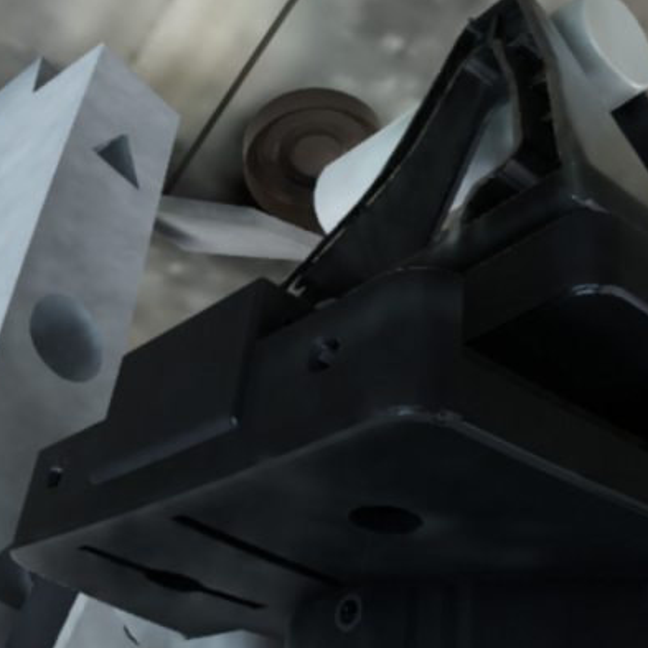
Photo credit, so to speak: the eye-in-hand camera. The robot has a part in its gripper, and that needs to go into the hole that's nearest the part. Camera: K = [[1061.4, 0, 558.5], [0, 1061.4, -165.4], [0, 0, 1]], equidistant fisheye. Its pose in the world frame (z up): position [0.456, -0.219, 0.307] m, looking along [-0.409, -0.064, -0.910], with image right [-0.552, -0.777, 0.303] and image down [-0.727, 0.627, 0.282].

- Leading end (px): [351, 209]
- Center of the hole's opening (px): [67, 337]
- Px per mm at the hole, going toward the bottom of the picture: 4.6
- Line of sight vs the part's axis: 50 deg
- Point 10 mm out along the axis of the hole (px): [95, 322]
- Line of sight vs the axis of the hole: 46 deg
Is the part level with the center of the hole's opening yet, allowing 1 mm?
No
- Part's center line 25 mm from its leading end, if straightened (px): [457, 148]
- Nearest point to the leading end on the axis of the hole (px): [331, 190]
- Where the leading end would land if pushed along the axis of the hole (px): [87, 352]
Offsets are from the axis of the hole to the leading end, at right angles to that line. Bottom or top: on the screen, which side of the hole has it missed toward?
bottom
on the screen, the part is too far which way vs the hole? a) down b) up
a
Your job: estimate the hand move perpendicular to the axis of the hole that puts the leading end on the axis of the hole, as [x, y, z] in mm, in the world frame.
[6.0, 0.0, -0.2]
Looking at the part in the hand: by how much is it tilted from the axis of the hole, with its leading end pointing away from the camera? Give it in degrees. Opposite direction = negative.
12
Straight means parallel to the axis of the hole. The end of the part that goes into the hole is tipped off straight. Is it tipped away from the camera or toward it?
away
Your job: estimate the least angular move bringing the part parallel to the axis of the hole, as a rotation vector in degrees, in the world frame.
[10, -2, -7]
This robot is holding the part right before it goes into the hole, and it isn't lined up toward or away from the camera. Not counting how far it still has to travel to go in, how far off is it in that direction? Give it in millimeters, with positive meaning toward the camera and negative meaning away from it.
-3.3 mm
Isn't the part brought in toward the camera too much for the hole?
No
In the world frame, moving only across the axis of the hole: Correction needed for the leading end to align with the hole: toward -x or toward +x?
+x
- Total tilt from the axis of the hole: 12 deg
